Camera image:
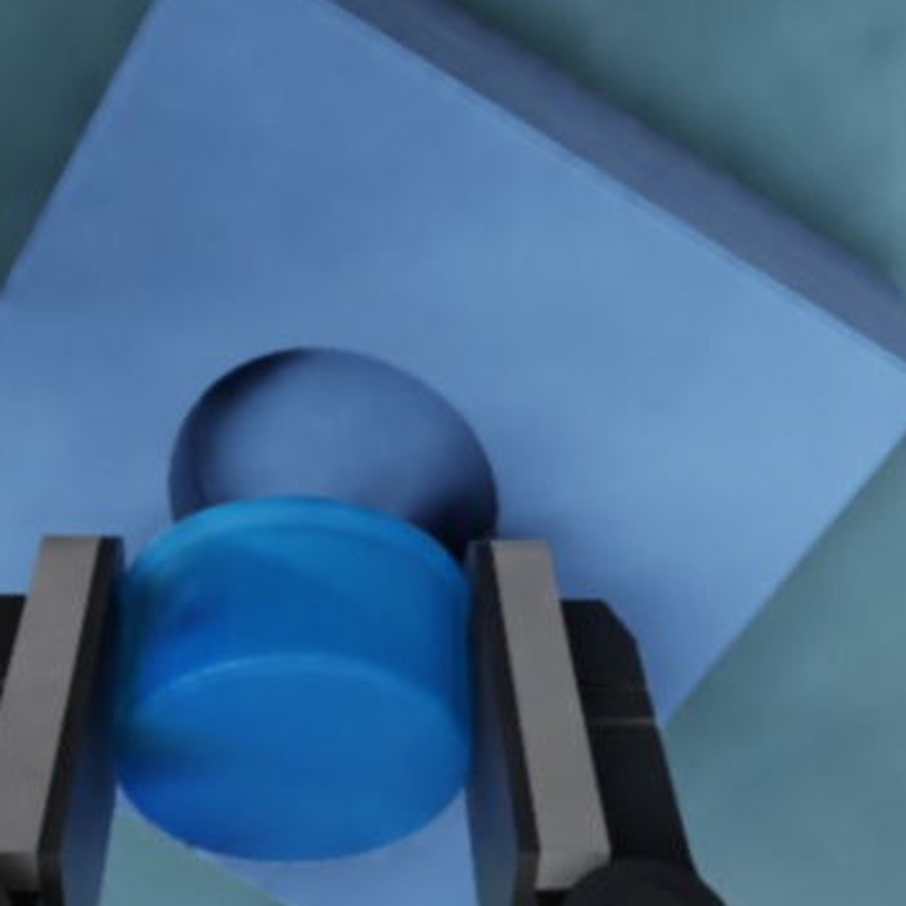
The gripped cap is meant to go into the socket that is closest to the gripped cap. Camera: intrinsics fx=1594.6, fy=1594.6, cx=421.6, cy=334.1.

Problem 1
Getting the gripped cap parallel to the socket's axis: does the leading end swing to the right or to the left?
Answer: Right
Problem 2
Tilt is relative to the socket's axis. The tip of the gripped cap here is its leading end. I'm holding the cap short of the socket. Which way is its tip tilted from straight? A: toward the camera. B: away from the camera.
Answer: A
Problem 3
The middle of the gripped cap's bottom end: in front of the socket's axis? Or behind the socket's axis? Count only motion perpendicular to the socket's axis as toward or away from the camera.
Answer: Behind
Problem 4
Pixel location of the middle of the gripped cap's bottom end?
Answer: x=297, y=610
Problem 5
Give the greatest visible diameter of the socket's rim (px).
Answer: 336 px
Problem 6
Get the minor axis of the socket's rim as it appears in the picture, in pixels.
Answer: 291 px
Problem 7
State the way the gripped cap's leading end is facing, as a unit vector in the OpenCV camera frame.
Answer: [-0.04, -0.64, 0.77]
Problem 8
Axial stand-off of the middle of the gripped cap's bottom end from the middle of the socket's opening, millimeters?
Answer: 16.2 mm
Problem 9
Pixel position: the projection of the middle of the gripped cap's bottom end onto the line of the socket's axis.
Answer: x=300, y=584
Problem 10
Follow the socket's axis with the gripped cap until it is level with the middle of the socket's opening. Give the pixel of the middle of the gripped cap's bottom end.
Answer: x=327, y=527
